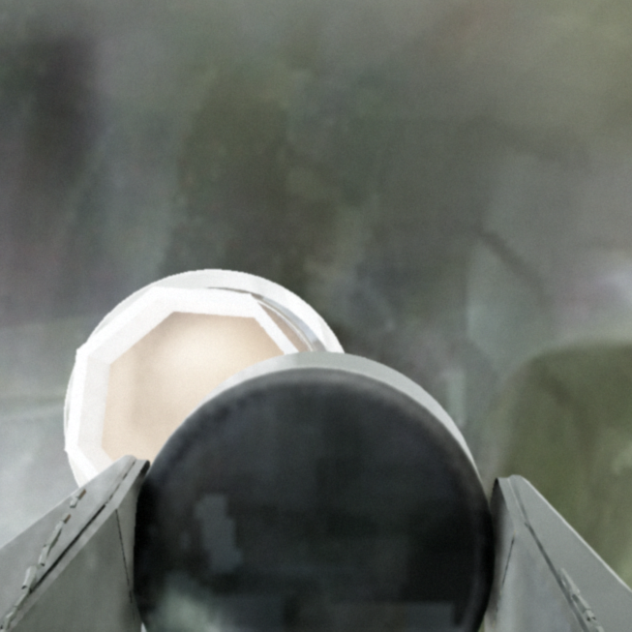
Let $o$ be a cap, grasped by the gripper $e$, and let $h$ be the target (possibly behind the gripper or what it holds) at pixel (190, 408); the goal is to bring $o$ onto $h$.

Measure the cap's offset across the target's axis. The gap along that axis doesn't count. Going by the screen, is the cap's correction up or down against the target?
The correction is up on the screen.

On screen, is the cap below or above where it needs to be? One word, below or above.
below

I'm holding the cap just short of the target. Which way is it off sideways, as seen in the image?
Right.

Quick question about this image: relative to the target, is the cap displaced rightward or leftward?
It's displaced rightward.

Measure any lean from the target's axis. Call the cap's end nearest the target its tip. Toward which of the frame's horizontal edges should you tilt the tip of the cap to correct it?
Toward the bottom edge
